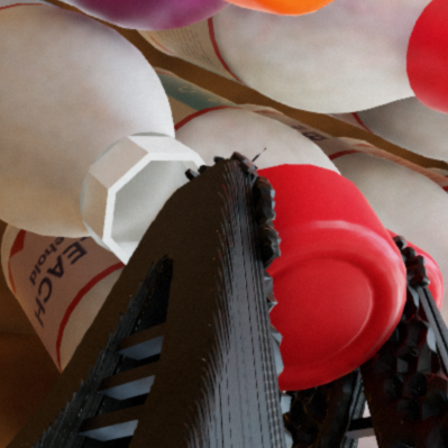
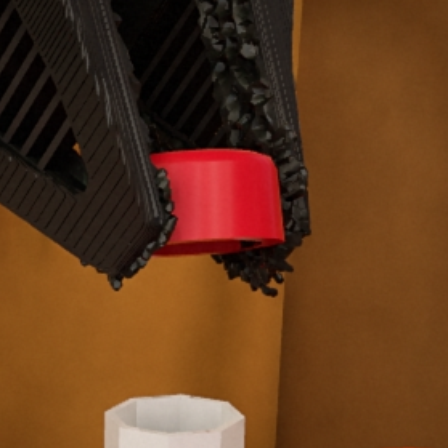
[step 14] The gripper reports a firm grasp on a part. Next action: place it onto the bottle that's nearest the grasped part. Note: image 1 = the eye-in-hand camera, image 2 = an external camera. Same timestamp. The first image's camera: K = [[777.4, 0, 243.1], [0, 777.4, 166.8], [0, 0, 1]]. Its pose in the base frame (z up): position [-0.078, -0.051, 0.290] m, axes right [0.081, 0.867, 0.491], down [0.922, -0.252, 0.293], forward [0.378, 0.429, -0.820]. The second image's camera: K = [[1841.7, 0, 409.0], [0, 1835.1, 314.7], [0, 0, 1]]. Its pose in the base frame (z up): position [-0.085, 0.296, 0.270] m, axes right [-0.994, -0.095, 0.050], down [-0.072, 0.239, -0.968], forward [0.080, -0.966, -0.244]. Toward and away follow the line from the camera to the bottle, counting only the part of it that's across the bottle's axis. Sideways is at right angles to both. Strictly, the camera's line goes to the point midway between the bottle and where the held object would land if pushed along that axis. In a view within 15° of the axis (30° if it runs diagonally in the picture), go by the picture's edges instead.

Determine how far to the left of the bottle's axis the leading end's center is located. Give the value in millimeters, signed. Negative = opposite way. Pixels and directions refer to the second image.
-3.1
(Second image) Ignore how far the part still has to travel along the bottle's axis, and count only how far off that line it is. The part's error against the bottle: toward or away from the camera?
Toward
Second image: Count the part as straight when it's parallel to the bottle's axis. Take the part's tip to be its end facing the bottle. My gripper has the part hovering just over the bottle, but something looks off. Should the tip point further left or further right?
Further left.
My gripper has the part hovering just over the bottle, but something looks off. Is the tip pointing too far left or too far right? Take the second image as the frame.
Too far right.
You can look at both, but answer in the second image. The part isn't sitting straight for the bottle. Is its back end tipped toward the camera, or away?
Away
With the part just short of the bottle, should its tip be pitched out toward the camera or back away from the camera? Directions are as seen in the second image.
Back away from the camera
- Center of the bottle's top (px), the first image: (165, 213)
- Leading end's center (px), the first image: (279, 251)
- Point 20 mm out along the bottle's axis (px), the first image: (217, 256)
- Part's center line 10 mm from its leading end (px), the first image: (300, 294)
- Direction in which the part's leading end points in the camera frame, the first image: [-0.24, -0.49, 0.84]
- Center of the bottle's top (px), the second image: (175, 414)
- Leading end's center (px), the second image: (197, 248)
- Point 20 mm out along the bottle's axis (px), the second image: (177, 303)
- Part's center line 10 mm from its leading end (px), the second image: (192, 189)
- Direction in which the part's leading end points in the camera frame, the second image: [0.08, 1.00, -0.05]
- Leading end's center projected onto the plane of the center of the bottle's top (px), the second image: (193, 424)
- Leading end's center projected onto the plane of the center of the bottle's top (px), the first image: (187, 184)
